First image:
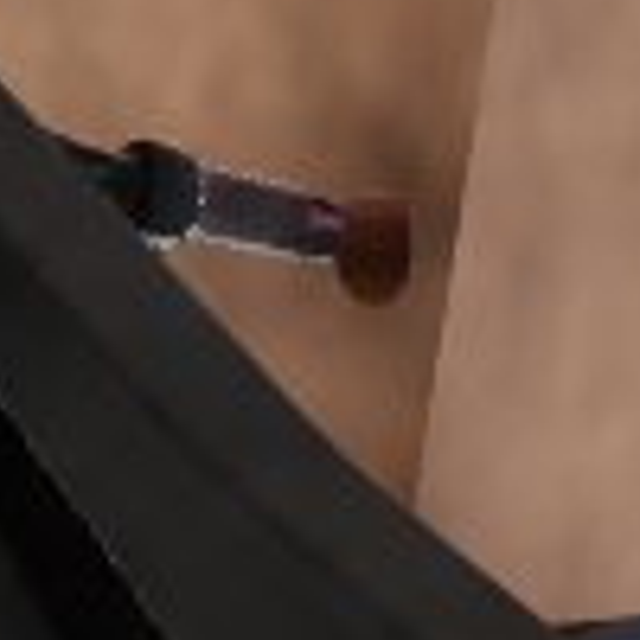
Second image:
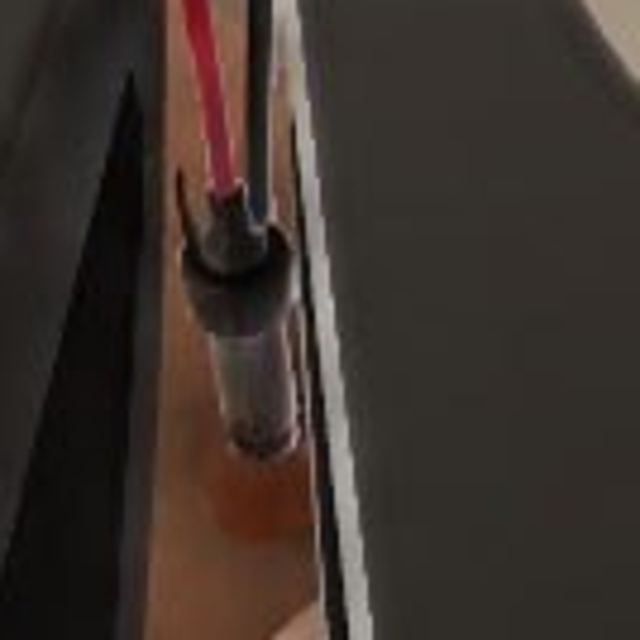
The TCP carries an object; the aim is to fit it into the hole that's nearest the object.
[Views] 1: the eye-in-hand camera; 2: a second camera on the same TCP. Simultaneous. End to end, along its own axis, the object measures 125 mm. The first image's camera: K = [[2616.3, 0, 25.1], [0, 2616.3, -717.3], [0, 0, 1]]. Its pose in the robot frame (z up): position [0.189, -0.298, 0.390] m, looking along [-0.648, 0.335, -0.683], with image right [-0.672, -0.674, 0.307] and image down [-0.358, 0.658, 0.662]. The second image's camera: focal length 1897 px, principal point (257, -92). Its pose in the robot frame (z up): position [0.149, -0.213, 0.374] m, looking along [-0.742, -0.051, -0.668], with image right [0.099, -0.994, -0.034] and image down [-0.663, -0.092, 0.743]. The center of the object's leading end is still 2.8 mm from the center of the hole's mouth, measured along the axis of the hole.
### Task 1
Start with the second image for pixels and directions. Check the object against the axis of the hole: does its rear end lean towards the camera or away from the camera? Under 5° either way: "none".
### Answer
Away
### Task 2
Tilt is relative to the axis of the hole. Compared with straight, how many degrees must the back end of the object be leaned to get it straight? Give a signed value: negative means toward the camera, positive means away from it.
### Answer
-11°
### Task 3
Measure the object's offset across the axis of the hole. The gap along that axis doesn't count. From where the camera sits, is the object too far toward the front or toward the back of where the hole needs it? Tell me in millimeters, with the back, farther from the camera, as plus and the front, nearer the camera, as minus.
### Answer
+1 mm
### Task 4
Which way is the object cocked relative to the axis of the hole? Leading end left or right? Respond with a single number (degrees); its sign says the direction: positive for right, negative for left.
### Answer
-3
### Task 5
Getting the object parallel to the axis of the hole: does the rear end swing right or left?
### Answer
Left
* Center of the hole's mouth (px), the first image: (374, 245)
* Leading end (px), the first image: (333, 231)
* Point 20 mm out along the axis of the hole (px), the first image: (114, 241)
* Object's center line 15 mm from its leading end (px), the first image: (125, 181)
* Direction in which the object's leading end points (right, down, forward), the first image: [0.84, 0.34, 0.43]
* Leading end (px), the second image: (264, 442)
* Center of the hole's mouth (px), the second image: (271, 483)
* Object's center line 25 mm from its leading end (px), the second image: (214, 88)
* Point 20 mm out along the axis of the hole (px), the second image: (228, 287)
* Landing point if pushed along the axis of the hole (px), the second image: (269, 467)
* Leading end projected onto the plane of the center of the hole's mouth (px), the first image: (367, 232)
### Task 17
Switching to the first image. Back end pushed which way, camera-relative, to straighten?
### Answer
Toward the camera.
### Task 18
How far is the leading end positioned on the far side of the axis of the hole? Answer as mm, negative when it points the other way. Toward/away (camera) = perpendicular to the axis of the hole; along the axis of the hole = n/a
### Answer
1
